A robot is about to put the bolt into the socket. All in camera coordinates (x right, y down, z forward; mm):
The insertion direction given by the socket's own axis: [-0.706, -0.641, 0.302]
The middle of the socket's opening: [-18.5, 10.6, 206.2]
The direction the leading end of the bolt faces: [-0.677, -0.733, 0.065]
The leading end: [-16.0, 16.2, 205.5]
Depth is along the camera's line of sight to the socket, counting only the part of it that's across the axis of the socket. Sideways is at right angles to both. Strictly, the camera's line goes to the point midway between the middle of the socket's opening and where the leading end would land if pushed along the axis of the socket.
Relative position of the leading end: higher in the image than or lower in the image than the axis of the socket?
Lower
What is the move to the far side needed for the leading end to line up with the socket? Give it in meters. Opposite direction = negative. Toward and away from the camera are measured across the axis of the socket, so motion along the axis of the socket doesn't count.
-0.0012
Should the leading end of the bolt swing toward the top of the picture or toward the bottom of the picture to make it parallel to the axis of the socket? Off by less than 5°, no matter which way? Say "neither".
neither
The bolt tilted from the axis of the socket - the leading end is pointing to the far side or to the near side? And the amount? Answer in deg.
14.3° to the near side
